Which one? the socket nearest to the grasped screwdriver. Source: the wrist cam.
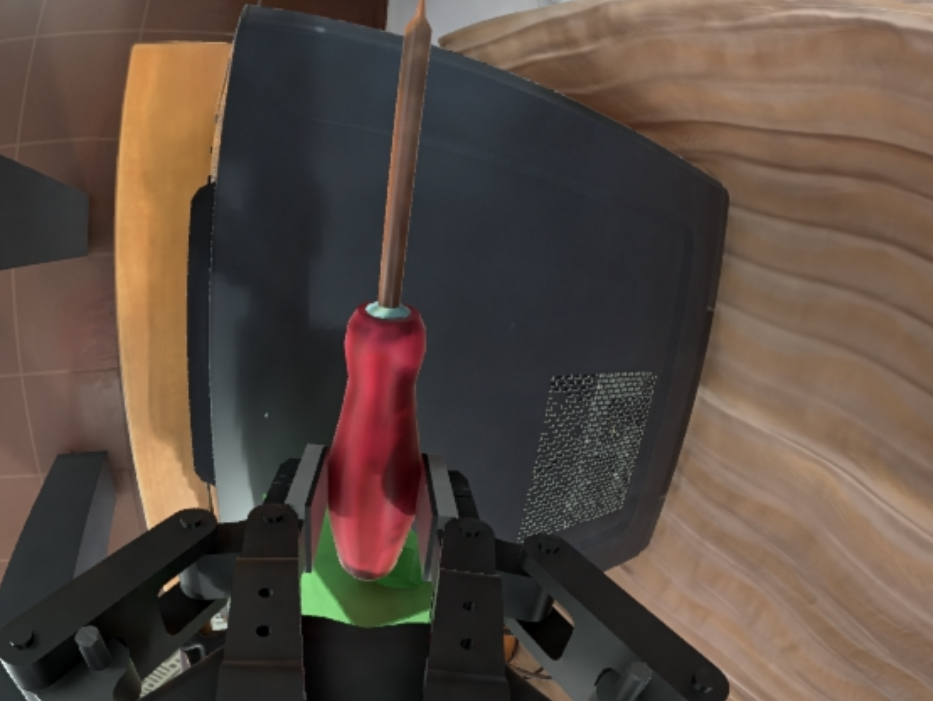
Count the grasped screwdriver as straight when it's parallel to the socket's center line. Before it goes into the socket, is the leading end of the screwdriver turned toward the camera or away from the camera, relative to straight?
away

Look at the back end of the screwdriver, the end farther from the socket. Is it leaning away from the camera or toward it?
Toward it

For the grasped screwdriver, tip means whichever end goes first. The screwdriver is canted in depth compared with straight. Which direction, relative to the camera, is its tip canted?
Away from the camera

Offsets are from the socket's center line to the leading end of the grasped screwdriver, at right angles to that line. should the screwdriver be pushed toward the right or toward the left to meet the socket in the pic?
toward the right

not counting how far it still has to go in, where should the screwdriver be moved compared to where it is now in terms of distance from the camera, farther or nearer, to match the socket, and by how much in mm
farther, 8.5 mm
